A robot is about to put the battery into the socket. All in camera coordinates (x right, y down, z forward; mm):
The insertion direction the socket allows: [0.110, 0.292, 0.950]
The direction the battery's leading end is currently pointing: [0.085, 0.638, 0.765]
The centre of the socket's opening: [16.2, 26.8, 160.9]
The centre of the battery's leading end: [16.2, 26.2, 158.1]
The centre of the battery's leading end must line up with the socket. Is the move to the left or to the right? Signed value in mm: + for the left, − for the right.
0.3
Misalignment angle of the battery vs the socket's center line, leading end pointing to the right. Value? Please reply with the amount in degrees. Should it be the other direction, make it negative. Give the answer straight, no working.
-1
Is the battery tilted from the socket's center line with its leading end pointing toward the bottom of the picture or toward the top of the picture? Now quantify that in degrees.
23° down
